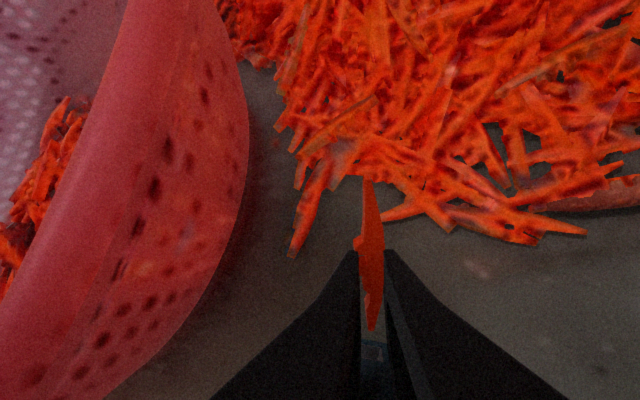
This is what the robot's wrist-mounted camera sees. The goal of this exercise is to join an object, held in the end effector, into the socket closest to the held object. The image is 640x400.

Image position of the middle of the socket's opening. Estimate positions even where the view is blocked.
[364, 351]
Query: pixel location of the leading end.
[370, 325]
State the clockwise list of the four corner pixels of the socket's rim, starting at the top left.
[348, 342], [379, 347], [381, 361], [348, 354]
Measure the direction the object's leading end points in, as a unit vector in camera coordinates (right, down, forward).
[0.05, 0.94, 0.33]
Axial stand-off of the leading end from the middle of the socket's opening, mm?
13 mm
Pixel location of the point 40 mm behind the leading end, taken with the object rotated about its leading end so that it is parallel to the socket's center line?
[393, 199]
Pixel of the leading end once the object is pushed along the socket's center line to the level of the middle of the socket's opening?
[363, 363]
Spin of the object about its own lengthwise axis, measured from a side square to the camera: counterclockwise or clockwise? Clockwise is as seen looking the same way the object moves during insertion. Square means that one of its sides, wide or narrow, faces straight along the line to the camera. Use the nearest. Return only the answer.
Counterclockwise
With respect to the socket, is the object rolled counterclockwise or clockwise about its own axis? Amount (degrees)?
Counterclockwise, 6 degrees
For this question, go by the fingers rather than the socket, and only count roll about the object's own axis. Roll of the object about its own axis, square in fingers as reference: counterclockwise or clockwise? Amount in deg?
Counterclockwise, 6 degrees
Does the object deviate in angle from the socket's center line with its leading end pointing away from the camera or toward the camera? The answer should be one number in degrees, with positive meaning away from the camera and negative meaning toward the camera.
+14
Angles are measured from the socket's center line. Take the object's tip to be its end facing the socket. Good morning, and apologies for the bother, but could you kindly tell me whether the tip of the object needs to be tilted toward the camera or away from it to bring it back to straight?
Toward
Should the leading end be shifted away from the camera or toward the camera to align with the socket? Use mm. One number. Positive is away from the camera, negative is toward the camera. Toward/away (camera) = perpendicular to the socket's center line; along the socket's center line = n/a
+7
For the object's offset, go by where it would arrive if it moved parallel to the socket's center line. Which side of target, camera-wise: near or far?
Near.
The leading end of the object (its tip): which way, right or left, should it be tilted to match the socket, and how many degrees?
Left, 8°
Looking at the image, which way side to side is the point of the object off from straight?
Right
